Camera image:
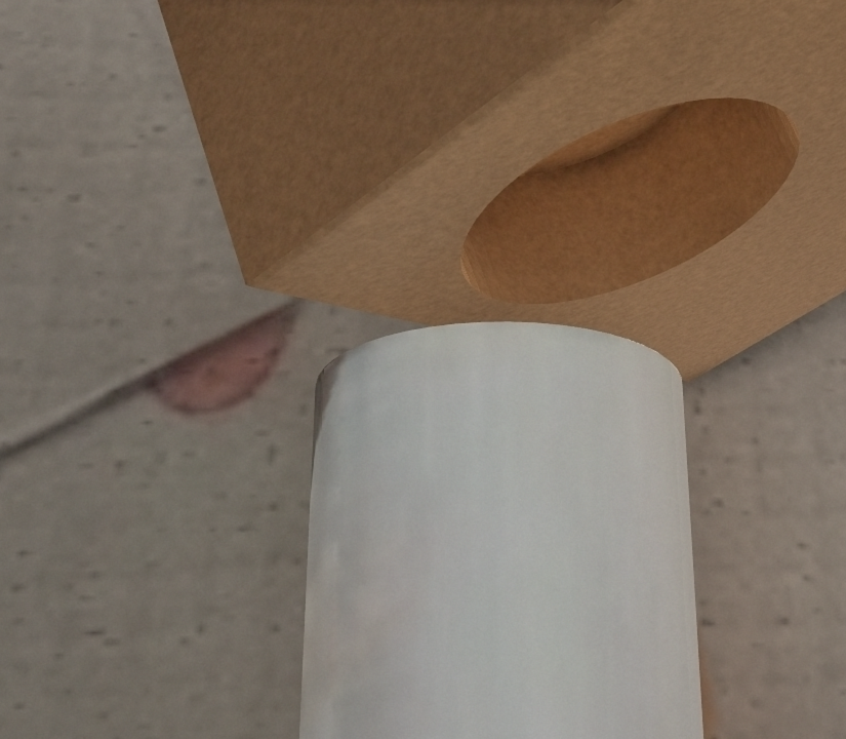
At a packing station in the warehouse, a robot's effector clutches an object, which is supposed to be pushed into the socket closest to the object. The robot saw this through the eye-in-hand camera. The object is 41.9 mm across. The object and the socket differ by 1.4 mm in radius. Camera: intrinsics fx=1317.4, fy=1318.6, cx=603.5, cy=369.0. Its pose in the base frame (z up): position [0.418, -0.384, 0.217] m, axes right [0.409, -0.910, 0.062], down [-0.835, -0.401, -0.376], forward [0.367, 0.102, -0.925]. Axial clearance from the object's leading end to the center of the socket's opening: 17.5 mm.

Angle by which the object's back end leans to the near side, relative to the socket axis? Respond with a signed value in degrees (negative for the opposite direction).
2.6
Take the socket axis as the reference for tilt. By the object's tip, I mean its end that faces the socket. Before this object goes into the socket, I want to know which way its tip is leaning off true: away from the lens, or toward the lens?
Away from the lens
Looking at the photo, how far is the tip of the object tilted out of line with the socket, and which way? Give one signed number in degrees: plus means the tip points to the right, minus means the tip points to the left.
18.6°
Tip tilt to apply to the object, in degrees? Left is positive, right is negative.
+18.6°
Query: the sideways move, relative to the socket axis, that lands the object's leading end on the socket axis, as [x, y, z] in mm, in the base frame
[16.5, -16.5, -0.7]
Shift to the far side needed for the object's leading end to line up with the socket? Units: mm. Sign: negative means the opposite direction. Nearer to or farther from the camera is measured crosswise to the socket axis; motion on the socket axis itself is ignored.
5.2
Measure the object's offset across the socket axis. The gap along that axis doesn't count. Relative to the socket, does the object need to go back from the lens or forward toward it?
Back from the lens, 5.2 mm.
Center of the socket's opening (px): (632,210)
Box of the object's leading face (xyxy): [316, 320, 681, 447]
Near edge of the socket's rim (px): (611,123)
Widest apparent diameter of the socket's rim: 364 px
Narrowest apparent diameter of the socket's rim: 156 px
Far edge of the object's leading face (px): (532,445)
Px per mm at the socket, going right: 8.1
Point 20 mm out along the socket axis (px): (693,351)
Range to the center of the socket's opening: 16.4 cm
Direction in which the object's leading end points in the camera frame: [-0.04, -0.93, 0.36]
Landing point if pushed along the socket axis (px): (453,263)
